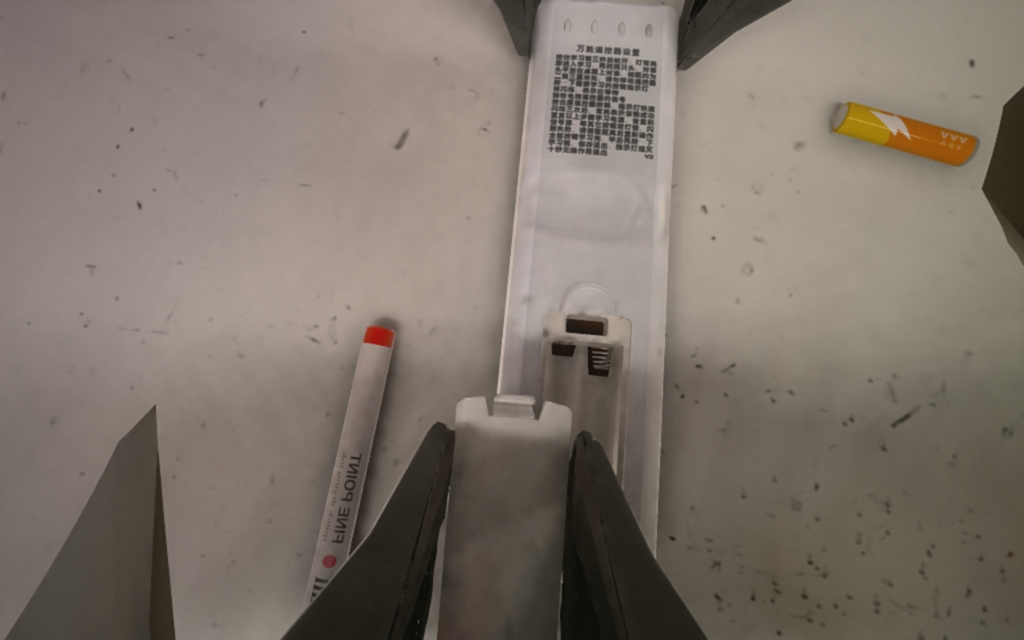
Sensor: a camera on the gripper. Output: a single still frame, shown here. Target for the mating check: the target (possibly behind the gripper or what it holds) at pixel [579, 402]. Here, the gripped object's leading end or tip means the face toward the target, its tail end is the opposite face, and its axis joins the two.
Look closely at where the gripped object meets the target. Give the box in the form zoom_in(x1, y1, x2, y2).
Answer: zoom_in(200, 90, 750, 640)
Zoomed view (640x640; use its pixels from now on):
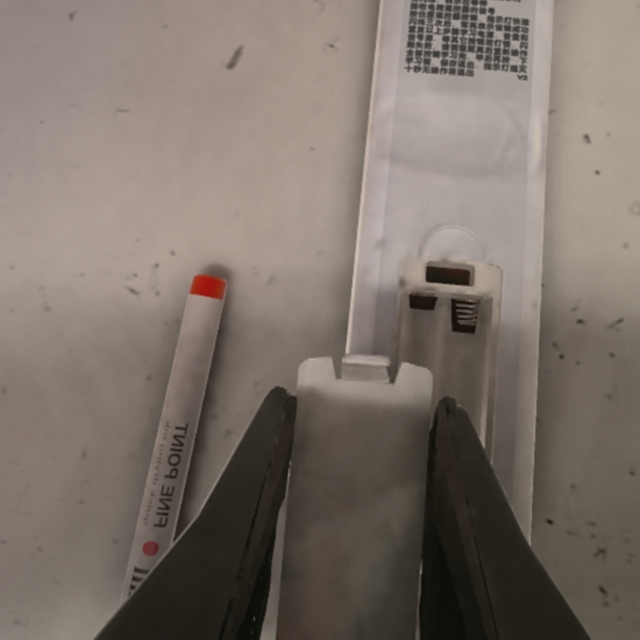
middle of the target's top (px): (441, 363)
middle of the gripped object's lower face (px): (363, 365)
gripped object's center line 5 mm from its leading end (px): (365, 367)
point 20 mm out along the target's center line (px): (452, 364)
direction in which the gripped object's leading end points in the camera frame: [-0.05, 0.07, 1.00]
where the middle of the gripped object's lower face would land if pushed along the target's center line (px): (364, 364)
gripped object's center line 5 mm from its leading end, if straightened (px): (363, 365)
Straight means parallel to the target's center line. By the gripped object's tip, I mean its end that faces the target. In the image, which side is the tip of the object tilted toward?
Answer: Left
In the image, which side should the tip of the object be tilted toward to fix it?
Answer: Right
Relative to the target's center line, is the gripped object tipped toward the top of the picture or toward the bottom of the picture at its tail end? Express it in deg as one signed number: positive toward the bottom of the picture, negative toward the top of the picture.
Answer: 4
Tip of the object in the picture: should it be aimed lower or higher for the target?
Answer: lower
